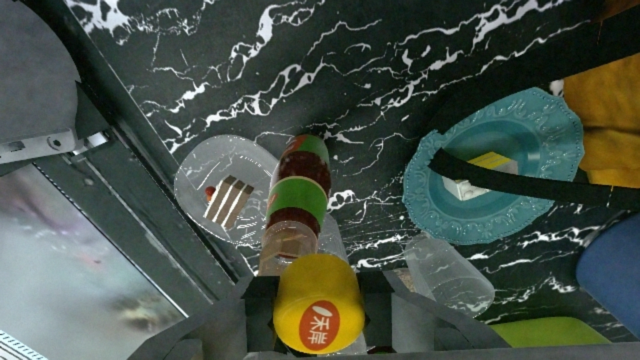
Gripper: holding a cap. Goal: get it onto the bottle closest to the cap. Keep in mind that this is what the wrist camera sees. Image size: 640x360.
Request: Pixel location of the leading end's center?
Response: (318, 284)
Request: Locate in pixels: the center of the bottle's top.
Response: (284, 272)
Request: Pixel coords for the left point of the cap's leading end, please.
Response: (279, 282)
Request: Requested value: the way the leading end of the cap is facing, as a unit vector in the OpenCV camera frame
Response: [-0.02, -0.34, 0.94]
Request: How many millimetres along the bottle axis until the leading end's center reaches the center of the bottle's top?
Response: 10.9 mm
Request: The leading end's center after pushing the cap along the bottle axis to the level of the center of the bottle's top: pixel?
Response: (318, 263)
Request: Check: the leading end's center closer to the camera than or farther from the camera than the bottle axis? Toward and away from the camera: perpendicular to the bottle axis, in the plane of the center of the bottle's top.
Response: closer
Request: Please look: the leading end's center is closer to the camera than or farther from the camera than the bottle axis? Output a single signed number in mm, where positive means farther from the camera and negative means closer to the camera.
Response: -7.1
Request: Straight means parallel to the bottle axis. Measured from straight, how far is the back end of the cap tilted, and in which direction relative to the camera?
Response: 5°, toward the camera
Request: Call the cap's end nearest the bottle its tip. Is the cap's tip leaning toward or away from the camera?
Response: It's leaning away from the camera.
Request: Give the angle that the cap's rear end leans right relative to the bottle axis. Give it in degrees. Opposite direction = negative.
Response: 1
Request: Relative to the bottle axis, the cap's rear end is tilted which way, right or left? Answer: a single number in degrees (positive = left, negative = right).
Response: -1
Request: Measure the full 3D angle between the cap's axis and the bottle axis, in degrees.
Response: 5
